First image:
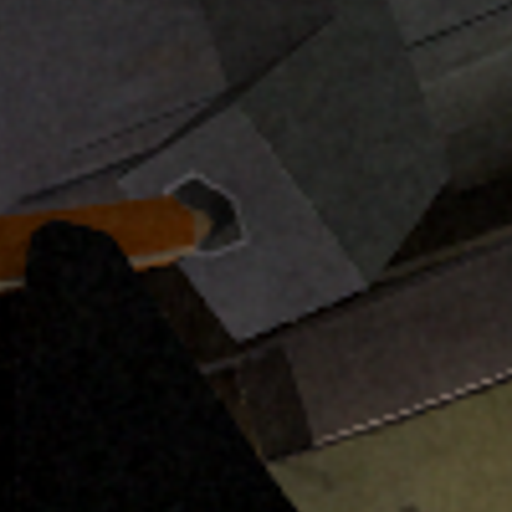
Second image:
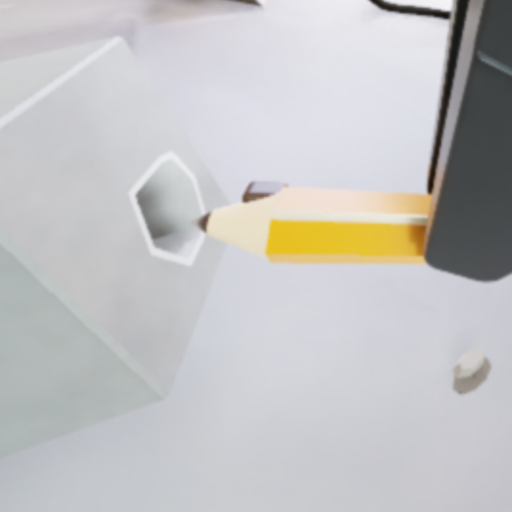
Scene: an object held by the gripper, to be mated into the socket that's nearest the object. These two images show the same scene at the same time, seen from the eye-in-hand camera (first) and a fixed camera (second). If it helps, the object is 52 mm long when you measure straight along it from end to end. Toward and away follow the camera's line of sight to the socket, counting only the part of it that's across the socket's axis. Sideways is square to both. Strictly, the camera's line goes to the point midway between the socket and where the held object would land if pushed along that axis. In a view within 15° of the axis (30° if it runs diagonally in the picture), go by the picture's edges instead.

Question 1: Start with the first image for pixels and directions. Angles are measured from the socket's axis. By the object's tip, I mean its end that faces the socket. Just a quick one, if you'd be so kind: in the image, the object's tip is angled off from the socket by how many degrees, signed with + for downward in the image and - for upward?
+22°
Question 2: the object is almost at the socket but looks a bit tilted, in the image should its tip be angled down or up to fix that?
its tip should be angled up.
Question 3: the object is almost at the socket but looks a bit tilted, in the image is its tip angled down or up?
its tip is angled down.
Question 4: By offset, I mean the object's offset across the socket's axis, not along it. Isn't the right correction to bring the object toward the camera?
No
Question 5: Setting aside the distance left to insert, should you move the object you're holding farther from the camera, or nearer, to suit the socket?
Farther
